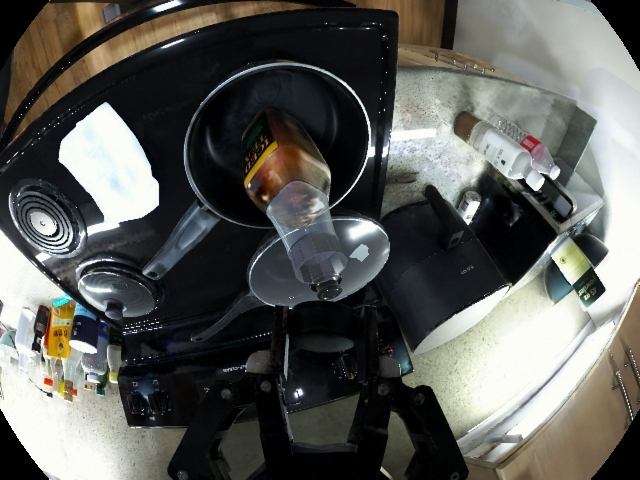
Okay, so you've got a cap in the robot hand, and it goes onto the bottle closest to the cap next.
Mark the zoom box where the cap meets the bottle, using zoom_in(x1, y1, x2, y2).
zoom_in(220, 220, 360, 360)
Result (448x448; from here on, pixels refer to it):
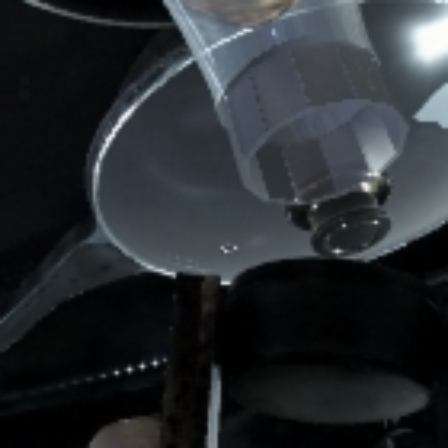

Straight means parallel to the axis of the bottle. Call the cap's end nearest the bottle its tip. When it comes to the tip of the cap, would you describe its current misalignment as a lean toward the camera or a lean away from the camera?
Away

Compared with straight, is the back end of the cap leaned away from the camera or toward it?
Toward the camera

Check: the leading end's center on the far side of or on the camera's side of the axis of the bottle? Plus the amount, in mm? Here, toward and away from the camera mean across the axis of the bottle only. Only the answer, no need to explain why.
4.7 mm to the far side

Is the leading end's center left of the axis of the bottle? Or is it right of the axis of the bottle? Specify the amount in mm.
7.4 mm left

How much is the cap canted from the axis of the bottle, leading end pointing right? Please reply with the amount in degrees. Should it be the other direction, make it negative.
19

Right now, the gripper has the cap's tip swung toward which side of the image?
Right
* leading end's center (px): (336, 299)
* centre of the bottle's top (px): (326, 156)
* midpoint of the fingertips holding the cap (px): (336, 296)
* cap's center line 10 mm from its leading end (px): (333, 348)
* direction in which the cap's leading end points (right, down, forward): [0.05, -0.75, 0.66]

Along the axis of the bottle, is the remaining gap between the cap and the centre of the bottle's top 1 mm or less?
no
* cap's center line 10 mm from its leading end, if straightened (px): (352, 347)
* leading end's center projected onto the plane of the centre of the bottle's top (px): (295, 180)
